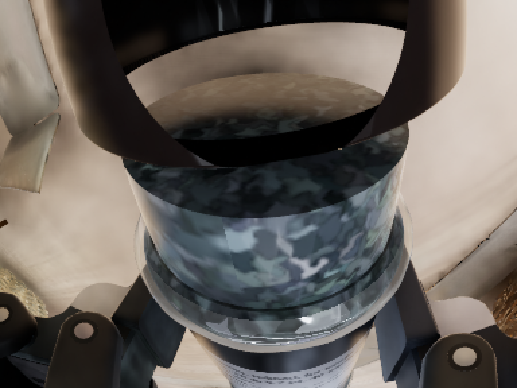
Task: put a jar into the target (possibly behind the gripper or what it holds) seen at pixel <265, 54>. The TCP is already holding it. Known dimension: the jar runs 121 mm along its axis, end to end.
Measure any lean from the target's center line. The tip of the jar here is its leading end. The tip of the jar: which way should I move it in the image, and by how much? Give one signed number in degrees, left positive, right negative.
6°
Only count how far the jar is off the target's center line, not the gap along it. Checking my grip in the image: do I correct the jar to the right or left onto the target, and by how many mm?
Right, 2 mm
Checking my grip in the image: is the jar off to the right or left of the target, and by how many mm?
Left, 2 mm
